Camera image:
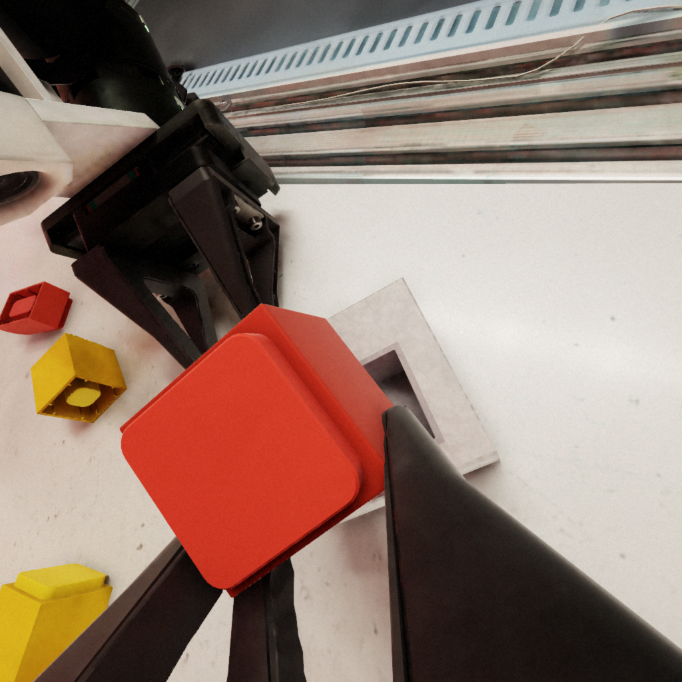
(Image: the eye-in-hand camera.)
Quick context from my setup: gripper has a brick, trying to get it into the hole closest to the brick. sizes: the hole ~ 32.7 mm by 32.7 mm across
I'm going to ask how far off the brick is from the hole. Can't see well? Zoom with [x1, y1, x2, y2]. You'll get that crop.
[110, 250, 490, 630]
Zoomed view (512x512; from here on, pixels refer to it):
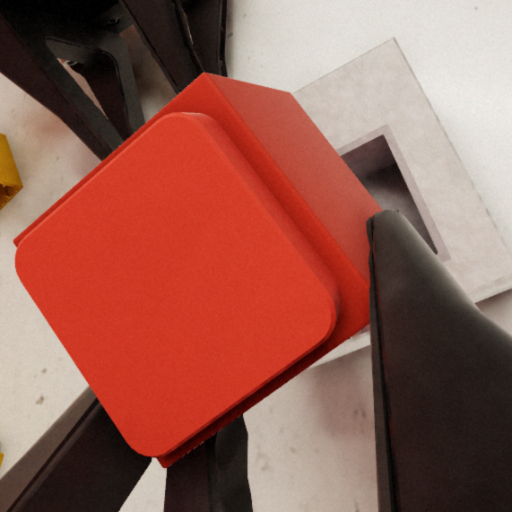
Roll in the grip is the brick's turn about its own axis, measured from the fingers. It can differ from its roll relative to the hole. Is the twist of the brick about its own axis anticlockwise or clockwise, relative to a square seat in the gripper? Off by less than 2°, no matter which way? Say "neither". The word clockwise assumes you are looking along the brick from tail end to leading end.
Anticlockwise
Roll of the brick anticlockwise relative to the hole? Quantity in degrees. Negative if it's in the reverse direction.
+12
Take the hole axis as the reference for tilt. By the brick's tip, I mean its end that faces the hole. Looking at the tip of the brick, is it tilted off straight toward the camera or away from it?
Away
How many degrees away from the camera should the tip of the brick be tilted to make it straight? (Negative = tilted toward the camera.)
-21°
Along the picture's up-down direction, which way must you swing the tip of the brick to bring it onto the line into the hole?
Downward
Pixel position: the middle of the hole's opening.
[349, 217]
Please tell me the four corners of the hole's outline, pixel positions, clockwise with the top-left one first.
[277, 187], [383, 134], [438, 253], [313, 307]
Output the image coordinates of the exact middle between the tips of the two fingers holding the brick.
[301, 277]
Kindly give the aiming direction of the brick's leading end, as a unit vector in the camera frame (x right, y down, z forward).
[0.20, -0.01, 0.98]
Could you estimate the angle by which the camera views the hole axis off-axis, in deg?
23
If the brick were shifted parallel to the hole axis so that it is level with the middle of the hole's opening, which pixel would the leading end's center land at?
[341, 237]
